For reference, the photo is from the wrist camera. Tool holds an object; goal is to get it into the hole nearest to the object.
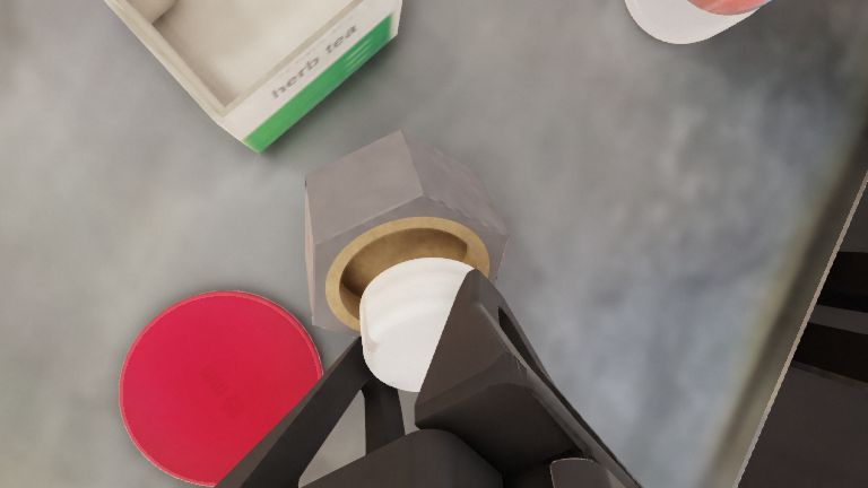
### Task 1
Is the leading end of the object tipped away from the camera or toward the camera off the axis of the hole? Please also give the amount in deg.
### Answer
2° away
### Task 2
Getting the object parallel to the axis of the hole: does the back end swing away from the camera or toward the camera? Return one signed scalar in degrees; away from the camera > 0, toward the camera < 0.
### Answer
2
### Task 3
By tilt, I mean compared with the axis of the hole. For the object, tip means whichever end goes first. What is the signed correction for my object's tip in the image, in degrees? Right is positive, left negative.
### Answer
-8°
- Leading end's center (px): (427, 303)
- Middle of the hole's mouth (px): (409, 282)
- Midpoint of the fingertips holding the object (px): (427, 317)
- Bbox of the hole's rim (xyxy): [339, 228, 476, 328]
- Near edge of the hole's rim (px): (394, 231)
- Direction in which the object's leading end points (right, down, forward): [-0.09, -0.66, 0.74]
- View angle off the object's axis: 48°
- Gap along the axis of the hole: 1.08 cm
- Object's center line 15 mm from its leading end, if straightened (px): (438, 340)
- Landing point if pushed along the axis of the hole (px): (419, 280)
